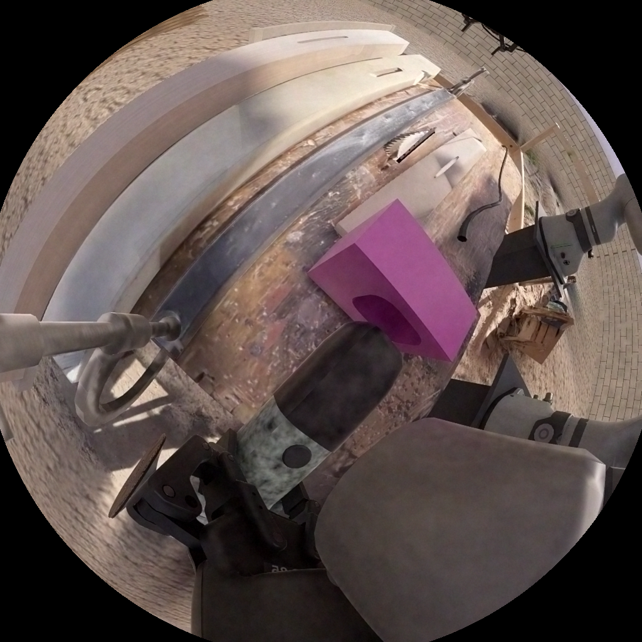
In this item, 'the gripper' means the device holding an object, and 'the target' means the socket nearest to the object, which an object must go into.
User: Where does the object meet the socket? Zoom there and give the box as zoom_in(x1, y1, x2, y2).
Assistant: zoom_in(260, 200, 550, 490)
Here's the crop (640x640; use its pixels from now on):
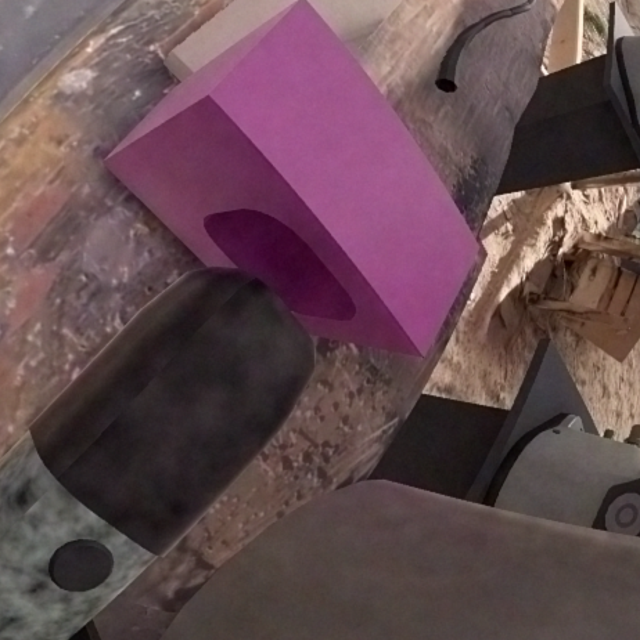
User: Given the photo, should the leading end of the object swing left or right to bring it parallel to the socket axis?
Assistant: left
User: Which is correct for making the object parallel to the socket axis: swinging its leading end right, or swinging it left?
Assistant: left
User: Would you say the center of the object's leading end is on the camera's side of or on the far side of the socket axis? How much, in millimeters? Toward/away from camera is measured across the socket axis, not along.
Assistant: 9.1 mm to the camera's side
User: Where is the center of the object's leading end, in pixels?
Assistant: (260, 308)
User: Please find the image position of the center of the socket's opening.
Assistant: (276, 267)
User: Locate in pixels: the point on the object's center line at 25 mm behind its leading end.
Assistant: (214, 360)
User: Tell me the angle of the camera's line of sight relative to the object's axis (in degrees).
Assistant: 73
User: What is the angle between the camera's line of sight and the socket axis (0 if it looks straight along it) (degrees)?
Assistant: 68
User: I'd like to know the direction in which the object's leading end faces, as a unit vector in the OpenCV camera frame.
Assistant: [0.68, -0.71, 0.20]
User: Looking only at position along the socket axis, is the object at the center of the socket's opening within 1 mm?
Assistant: no
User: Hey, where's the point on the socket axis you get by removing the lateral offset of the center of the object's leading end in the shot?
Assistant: (247, 307)
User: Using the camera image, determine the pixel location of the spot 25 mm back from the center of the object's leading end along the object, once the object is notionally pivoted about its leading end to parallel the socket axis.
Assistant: (218, 363)
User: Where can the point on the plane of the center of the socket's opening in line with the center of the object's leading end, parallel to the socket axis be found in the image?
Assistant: (290, 266)
